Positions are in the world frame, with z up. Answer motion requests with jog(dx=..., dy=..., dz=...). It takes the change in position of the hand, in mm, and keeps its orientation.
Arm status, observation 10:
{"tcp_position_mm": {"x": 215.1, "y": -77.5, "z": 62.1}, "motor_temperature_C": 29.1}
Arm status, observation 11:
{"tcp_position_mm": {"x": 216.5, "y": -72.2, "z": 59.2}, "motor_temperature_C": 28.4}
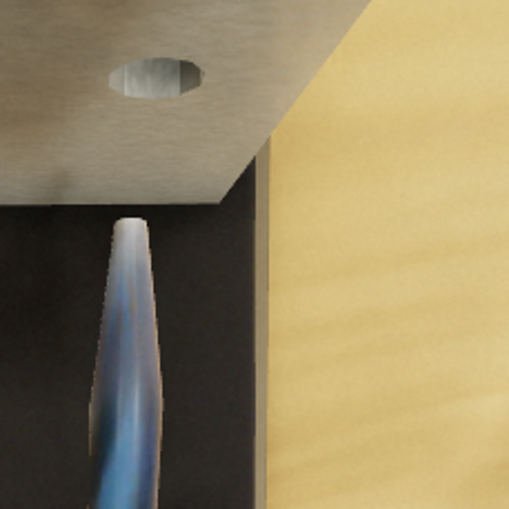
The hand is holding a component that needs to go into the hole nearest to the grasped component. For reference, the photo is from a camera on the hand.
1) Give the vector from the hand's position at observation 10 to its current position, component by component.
{"x": 1.4, "y": 5.3, "z": -2.9}
